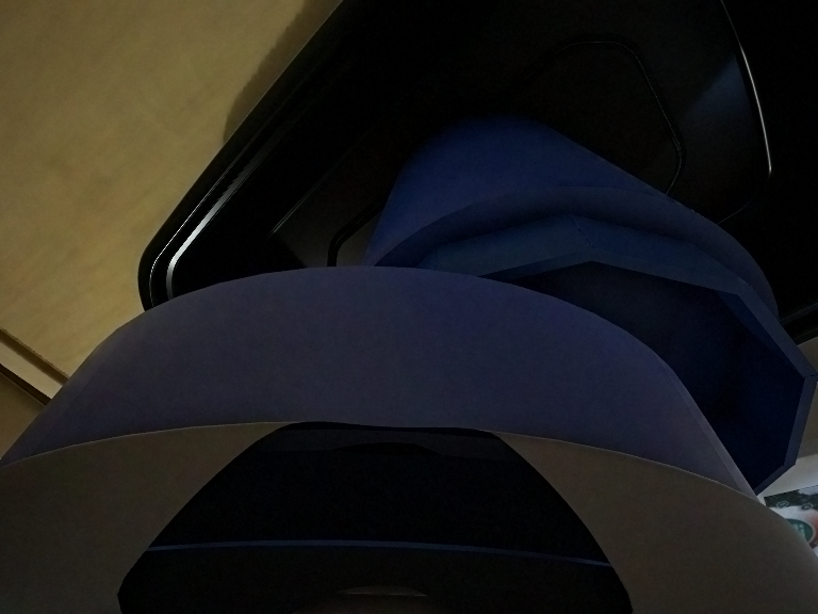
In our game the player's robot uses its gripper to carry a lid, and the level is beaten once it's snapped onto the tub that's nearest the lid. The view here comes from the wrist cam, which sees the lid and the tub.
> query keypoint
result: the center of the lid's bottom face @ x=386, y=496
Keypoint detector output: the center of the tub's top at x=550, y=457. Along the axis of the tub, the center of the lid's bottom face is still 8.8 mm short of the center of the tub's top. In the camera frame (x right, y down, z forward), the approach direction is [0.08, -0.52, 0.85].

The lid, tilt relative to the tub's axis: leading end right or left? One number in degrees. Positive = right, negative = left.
-2

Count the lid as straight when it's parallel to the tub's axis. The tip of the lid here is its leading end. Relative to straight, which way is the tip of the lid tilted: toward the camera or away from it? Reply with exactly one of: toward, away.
toward

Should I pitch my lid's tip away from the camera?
Yes.

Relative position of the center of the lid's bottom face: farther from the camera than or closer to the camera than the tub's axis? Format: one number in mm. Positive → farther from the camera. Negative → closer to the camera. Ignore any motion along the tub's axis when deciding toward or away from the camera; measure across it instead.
-4

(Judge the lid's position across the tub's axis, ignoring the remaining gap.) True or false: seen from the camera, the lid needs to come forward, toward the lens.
False
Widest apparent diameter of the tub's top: 483 px
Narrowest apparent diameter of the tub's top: 312 px
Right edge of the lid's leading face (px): x=682, y=481
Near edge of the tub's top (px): x=567, y=251
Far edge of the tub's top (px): x=541, y=570
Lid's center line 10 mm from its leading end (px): x=381, y=588
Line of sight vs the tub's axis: 53°
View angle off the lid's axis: 67°
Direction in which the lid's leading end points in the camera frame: [0.01, -0.65, 0.76]
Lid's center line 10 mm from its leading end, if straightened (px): x=374, y=582
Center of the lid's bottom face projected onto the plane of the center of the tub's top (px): x=393, y=442
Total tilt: 10°
